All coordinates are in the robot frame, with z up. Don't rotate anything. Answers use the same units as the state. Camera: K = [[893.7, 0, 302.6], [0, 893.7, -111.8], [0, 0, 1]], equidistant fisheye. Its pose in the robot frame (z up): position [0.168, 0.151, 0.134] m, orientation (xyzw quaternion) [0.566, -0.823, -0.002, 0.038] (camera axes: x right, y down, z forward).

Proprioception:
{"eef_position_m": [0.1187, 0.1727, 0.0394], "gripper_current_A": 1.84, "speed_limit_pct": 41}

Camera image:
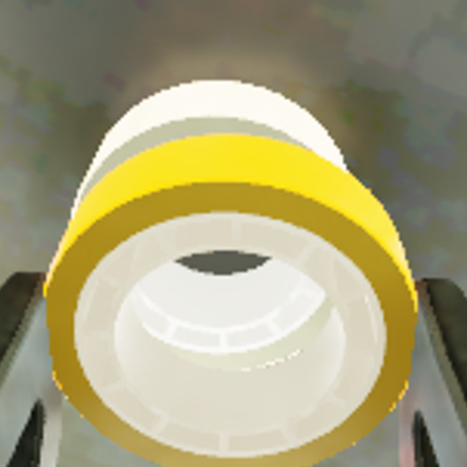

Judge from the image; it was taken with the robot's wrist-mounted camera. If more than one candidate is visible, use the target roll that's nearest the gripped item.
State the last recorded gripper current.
1.84 A
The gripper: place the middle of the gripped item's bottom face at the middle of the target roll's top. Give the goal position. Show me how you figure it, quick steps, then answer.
Now at [0.1187, 0.1727, 0.0394]
Move by [-0.0019, 0.0035, -0.0171]
x: 0.1187 - 0.0019 = 0.1168
y: 0.1727 + 0.0035 = 0.1762
z: 0.0394 - 0.0171 = 0.0223
Answer: [0.1168, 0.1762, 0.0223]
